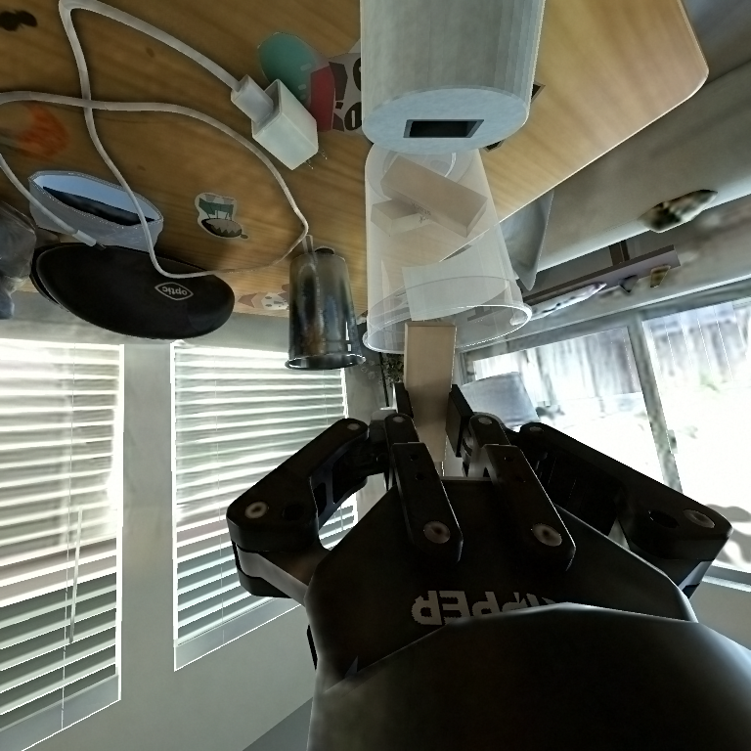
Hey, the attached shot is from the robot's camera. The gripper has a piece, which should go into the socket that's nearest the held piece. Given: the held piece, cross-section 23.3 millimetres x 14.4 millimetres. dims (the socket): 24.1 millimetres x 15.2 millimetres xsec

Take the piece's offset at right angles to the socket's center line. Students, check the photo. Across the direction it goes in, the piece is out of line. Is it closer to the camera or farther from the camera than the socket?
Farther
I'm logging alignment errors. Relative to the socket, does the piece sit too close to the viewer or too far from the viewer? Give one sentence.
It sits too far from the viewer.
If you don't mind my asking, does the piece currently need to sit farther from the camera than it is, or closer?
closer
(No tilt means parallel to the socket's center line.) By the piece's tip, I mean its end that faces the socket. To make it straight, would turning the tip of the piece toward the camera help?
Yes
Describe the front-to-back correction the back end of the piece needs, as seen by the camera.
Leaning away from the camera
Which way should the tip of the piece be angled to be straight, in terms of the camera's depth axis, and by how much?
Toward the camera, 2°
